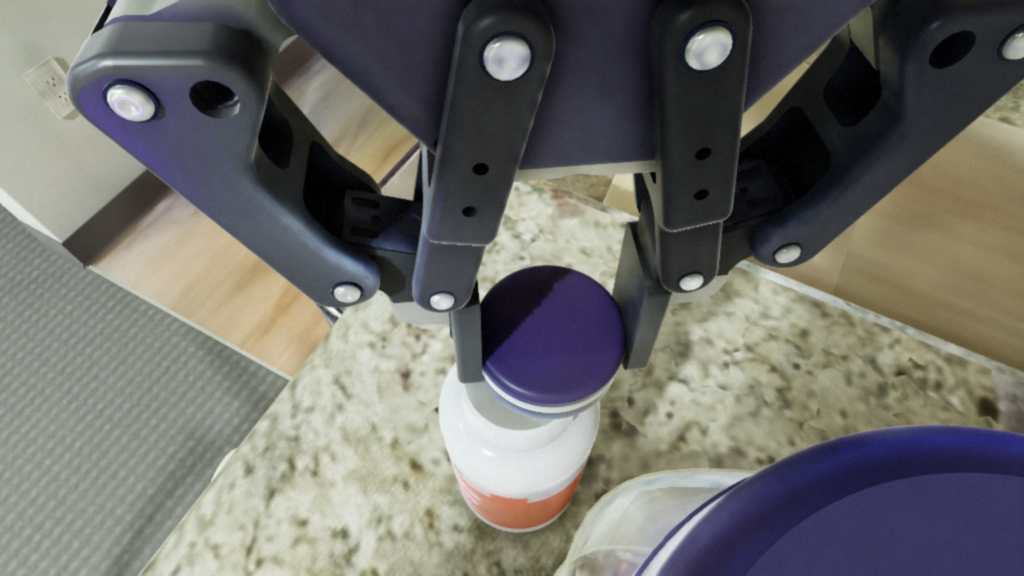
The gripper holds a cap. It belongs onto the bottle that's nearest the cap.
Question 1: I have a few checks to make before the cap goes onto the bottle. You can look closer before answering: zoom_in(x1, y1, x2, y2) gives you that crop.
zoom_in(360, 230, 700, 570)
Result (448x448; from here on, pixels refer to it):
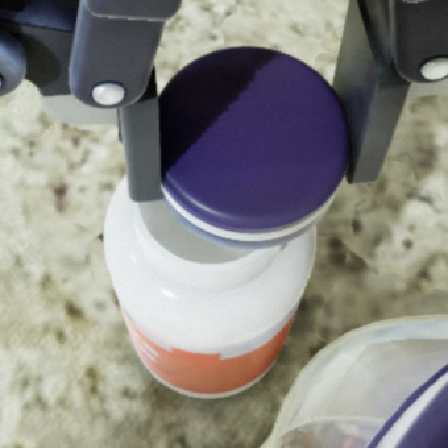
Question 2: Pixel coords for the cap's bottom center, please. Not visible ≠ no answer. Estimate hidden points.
[245, 159]
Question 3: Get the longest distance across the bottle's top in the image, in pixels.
161 px
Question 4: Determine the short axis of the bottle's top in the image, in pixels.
149 px
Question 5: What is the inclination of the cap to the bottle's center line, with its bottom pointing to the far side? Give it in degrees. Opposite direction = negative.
1
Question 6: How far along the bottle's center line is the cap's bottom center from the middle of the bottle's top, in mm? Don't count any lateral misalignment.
3.3 mm
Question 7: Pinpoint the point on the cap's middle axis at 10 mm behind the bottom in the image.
[249, 138]
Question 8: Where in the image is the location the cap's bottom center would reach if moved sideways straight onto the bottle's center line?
[210, 186]
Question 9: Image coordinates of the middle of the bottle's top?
[210, 192]
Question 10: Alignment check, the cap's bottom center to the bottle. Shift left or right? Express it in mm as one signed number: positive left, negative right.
7.0
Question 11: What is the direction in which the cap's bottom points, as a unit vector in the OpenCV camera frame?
[-0.02, 0.51, 0.86]
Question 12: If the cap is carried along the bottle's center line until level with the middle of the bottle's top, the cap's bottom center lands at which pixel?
[245, 165]
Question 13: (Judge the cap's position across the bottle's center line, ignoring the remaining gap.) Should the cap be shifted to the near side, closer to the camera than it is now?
Yes
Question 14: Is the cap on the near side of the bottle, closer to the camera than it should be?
No
